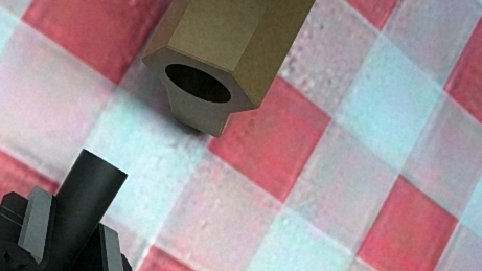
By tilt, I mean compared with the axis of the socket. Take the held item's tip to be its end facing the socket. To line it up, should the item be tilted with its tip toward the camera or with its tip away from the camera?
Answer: Tilt it 6.1° with its tip away from the camera.

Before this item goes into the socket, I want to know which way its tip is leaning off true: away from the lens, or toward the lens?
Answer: Toward the lens

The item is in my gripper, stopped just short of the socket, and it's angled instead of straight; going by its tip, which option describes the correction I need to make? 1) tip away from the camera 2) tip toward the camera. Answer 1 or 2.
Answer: 1

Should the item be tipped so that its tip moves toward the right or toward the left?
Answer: Its tip should move toward the left.

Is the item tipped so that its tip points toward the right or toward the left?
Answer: Its tip points toward the right.

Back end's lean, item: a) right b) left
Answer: b

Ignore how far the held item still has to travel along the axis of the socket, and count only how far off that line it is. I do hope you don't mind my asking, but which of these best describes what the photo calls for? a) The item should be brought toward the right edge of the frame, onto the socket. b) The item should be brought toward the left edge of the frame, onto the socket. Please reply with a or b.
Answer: a

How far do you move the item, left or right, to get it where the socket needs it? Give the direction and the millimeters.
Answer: 12.6 mm right

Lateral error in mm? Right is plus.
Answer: -12.6 mm
